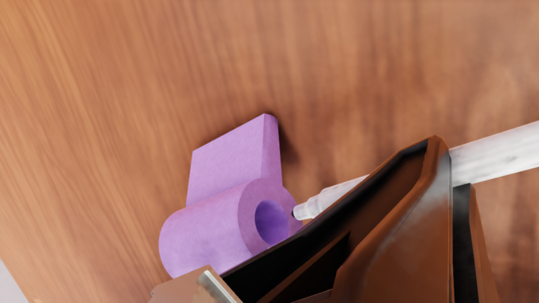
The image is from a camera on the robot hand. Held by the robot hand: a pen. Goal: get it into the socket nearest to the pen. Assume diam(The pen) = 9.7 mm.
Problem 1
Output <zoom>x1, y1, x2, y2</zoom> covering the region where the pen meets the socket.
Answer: <zoom>250, 160, 360, 270</zoom>
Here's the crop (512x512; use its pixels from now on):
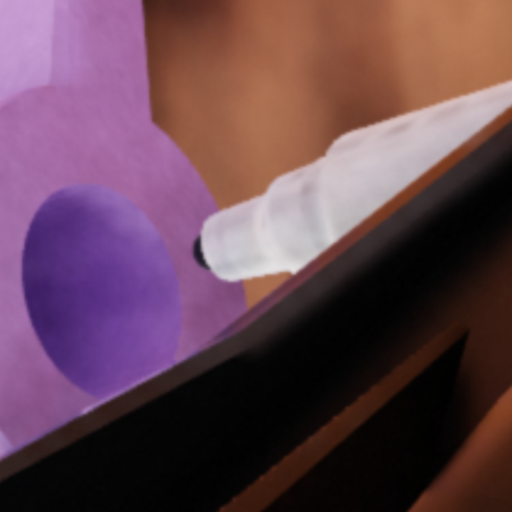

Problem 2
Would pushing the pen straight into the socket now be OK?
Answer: Not yet. Shift the pen 5.1 mm nearer to the camera. Then slide it straight in.

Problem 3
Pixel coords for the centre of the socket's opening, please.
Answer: (104, 290)

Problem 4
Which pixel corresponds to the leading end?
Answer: (198, 254)

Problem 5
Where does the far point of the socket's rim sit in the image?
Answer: (174, 268)

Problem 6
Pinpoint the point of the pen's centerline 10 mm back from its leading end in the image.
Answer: (308, 223)

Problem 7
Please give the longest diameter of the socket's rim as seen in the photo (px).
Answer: 223

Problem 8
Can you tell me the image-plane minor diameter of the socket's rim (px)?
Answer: 152

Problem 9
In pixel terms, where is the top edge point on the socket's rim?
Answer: (71, 184)

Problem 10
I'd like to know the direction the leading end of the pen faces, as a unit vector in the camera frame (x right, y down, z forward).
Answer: [-0.69, 0.29, 0.66]

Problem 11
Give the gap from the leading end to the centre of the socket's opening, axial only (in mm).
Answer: 4.7

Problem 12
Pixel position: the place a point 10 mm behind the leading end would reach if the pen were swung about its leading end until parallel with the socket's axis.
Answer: (307, 220)

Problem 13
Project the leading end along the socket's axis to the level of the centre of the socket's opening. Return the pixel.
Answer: (150, 269)

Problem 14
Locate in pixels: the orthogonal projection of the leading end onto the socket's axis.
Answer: (152, 275)

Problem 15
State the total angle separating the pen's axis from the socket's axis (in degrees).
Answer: 1

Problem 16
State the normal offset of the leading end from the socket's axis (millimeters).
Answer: 5.2
